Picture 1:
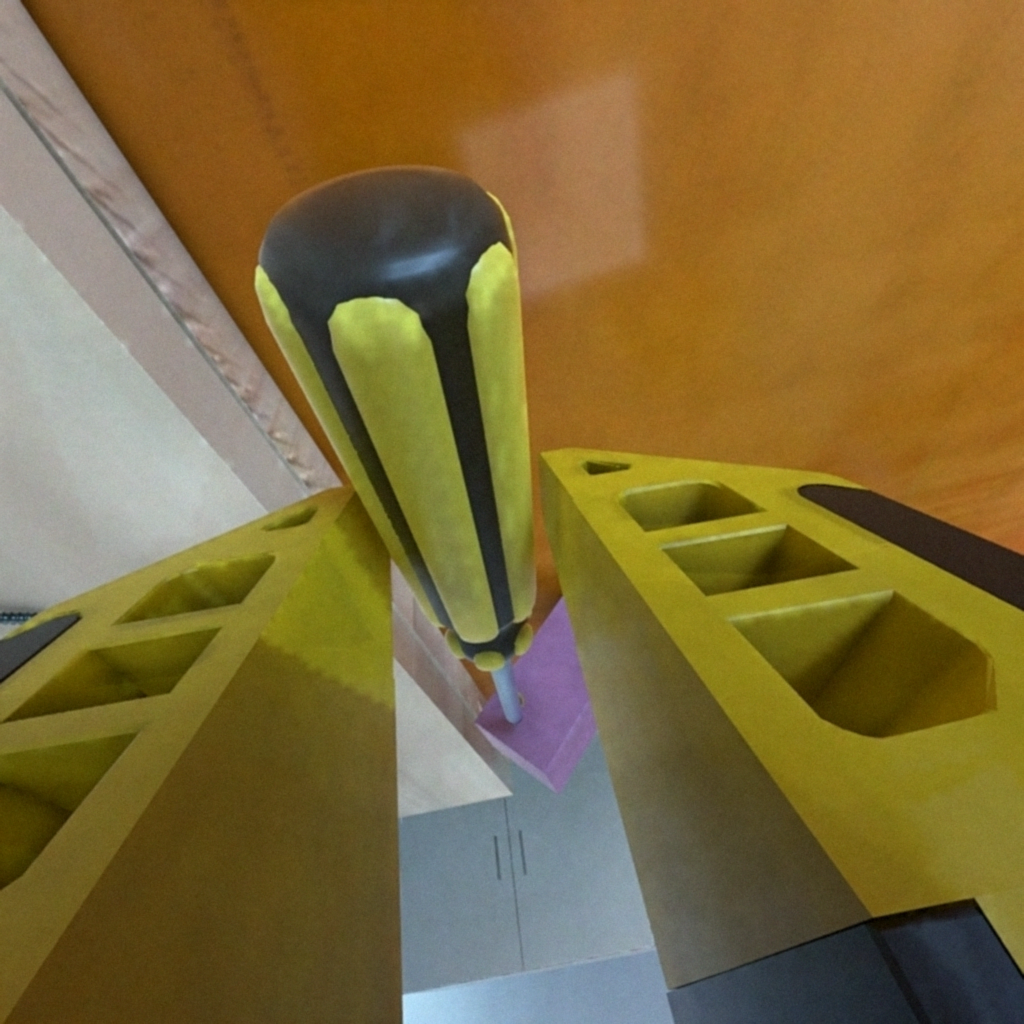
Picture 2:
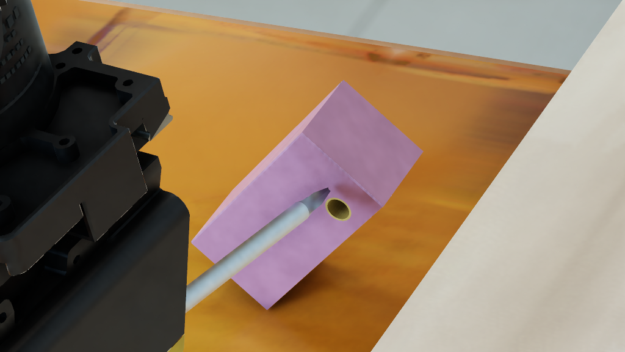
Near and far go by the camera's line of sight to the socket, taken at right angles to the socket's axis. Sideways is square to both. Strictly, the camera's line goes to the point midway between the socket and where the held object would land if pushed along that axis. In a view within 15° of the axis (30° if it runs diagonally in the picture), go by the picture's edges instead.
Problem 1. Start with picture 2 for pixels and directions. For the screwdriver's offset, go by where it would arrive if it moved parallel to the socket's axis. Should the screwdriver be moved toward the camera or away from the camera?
away from the camera
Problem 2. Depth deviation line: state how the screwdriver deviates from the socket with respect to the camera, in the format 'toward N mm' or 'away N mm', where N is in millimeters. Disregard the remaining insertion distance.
toward 6.2 mm
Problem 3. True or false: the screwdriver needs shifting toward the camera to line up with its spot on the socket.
False
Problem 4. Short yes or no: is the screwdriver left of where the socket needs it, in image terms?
Yes
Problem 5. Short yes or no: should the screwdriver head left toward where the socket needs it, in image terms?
No
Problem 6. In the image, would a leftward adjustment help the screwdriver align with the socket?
No
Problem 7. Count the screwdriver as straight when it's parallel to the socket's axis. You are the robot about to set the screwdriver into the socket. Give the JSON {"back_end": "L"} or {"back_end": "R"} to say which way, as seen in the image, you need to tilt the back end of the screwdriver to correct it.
{"back_end": "R"}
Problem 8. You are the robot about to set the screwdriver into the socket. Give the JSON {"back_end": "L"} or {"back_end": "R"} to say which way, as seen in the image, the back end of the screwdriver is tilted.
{"back_end": "L"}
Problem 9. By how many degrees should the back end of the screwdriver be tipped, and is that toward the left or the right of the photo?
11°, toward the right.
